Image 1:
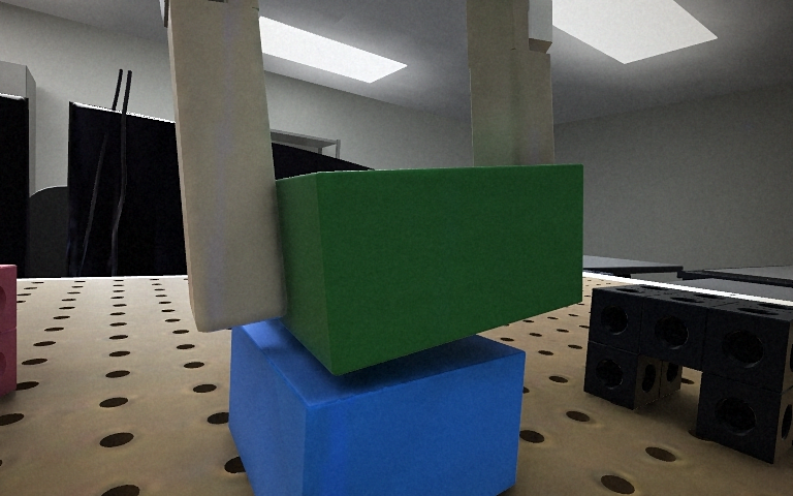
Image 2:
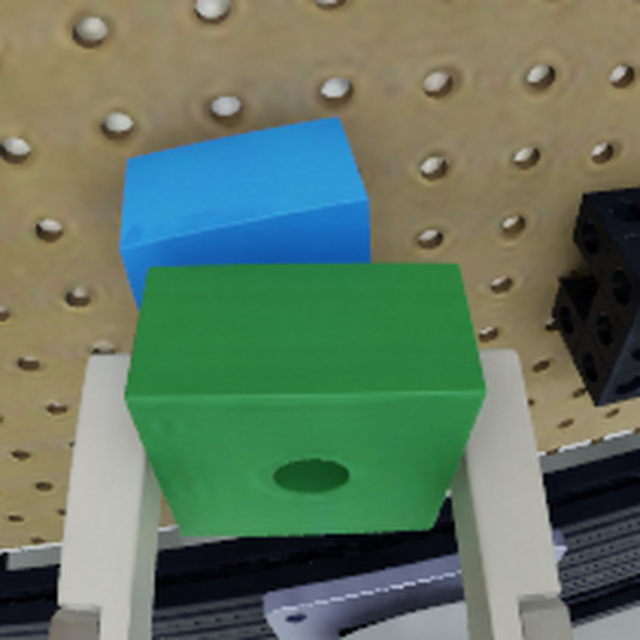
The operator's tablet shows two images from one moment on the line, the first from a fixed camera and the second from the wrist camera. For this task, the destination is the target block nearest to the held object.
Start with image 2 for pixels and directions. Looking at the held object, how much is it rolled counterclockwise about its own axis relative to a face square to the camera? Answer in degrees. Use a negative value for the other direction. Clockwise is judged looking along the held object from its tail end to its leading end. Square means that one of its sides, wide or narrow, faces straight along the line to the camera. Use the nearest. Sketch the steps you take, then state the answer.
Across its leading end, its midline runs from (170, 359) to (437, 355)
Square to the camera, that would run from (170, 359) to (437, 355)
So it's rolled about 0°
So: 0
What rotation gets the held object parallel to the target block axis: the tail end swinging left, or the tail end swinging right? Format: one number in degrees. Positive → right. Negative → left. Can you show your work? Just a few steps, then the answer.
Leading end at (303, 357)
30 mm back along its center line: (306, 475)
If it were straight, that would be at (327, 472)
The difference has a component of 21.1 px left
At about 4.95 px/mm, that's 21.1 / 4.95 = 4.3 mm
Its tail end leans asin(4.3 / 30) = 8° that way, so its leading end points right
So: 8
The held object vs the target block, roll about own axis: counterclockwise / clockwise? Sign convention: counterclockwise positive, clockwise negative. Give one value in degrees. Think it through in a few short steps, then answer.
Across its leading end, its midline runs from (170, 359) to (437, 355)
Matched to the target block, that would run from (173, 367) to (438, 347)
So it's rolled about 5° clockwise
So: -5
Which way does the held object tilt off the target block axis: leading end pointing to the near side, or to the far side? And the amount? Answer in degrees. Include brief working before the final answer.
If it were straight, the held object would be seen about 52° from end-on
It's seen about 53° from end-on
Its tail end leans 53 - 52 = 1° to the far side, so its leading end points to the near side
So: near side, 1°
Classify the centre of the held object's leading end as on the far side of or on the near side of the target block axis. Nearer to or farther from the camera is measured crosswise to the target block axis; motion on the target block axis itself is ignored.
far side
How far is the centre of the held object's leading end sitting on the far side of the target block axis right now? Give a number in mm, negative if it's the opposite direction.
3.9
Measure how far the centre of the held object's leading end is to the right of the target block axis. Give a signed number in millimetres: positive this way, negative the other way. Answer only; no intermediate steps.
9.5
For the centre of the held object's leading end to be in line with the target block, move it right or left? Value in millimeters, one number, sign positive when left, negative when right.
9.5
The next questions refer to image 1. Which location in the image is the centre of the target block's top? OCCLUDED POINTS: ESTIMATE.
(362, 333)
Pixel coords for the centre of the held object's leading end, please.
(404, 300)
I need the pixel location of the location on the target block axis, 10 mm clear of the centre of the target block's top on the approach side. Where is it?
(364, 293)
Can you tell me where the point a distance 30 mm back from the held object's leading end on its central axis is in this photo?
(397, 179)
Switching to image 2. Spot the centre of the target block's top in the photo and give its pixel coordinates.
(256, 325)
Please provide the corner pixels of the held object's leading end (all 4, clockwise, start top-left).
(146, 265), (459, 261), (420, 423), (189, 428)
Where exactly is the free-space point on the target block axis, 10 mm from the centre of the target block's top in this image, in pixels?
(261, 359)
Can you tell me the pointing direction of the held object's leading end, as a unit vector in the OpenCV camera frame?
[-0.05, -0.79, 0.61]
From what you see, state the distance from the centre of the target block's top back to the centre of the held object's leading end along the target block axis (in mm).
8.5 mm
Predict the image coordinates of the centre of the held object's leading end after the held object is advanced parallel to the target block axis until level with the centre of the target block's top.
(298, 329)
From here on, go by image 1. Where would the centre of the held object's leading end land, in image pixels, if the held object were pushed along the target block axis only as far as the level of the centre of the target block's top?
(402, 333)
